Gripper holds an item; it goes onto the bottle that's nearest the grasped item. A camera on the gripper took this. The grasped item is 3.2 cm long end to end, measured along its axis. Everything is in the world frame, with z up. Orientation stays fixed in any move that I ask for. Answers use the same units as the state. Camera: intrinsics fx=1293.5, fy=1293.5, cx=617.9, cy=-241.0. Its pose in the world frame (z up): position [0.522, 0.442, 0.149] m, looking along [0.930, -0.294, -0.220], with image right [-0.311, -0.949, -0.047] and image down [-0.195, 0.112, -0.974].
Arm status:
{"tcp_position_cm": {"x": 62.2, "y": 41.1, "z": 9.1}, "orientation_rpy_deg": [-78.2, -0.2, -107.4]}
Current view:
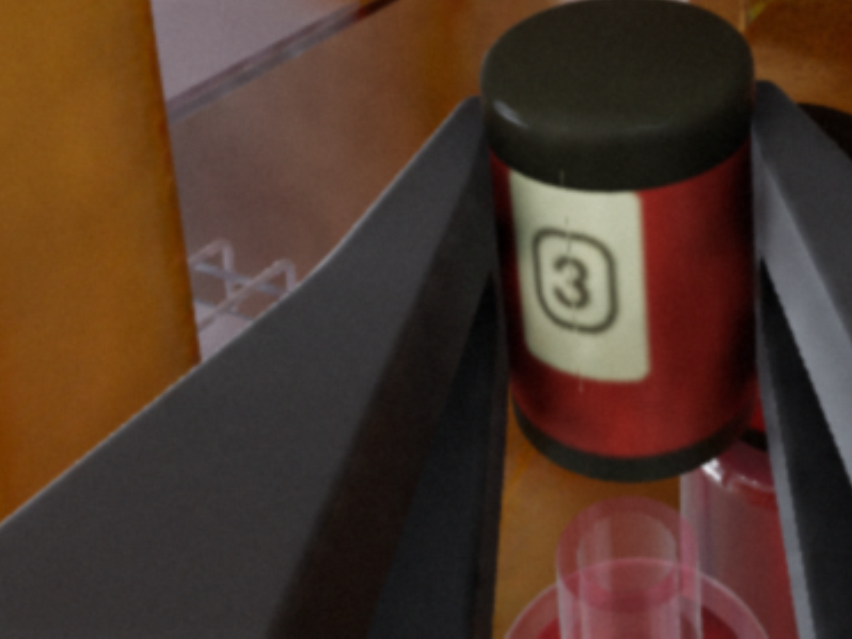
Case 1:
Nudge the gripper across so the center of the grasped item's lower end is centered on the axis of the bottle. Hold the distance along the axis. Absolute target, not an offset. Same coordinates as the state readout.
{"x": 62.4, "y": 41.2, "z": 9.1}

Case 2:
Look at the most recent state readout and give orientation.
[-78.2, -0.2, -107.4]

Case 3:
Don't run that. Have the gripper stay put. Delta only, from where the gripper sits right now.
{"x": 0.0, "y": 0.0, "z": 0.0}
